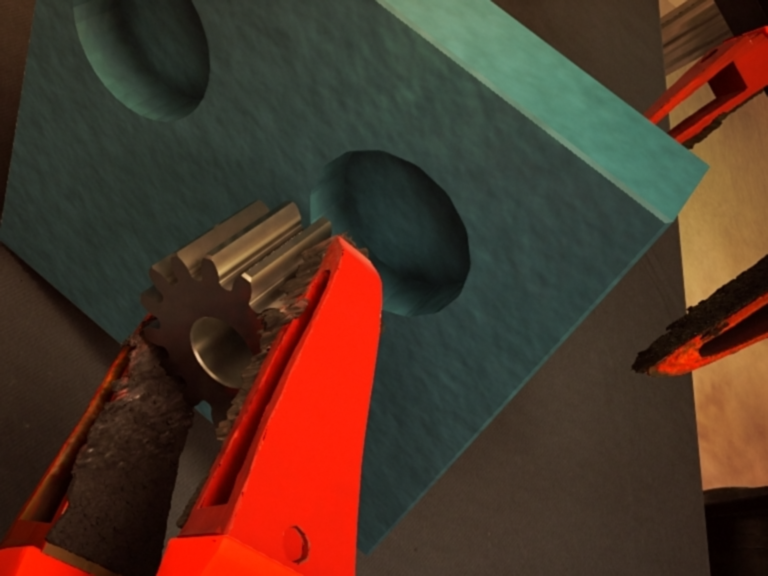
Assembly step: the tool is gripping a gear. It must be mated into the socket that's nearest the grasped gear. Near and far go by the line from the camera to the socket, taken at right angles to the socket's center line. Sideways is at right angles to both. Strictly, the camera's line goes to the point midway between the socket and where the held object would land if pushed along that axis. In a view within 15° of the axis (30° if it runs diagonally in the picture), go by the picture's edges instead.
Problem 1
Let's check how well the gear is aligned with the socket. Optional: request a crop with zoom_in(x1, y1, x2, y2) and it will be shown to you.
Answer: zoom_in(80, 50, 530, 500)
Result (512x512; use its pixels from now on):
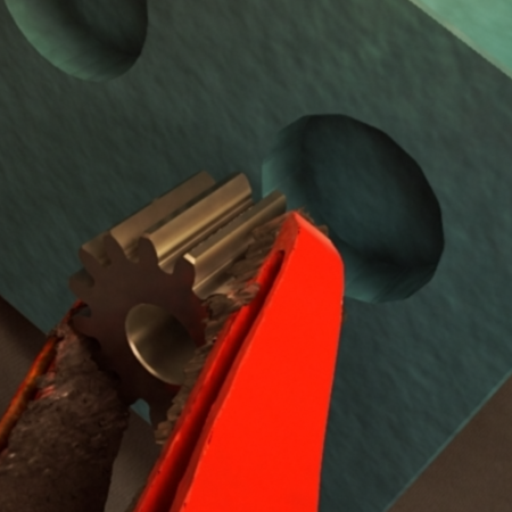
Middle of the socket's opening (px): [348, 212]
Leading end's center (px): [250, 274]
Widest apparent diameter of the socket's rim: 211 px
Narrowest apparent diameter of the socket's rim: 156 px
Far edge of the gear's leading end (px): [196, 322]
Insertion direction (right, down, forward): [0.51, -0.49, 0.71]
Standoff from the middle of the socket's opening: 29.8 mm
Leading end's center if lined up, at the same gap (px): [266, 285]
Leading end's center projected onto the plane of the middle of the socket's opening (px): [333, 202]
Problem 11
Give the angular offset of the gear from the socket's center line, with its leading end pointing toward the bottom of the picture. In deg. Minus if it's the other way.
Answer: 1.6
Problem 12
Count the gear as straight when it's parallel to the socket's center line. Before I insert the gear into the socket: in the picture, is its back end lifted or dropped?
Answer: Lifted
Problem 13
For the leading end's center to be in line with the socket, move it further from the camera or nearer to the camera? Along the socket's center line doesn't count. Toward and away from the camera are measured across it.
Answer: Nearer
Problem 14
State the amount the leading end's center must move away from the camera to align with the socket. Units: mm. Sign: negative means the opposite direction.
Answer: -1.5
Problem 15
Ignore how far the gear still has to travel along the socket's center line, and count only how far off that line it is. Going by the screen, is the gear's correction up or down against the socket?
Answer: The correction is down on the screen.
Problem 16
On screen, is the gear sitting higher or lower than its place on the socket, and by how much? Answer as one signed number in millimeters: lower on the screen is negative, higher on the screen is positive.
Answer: +3.4 mm
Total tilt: 1.8 degrees
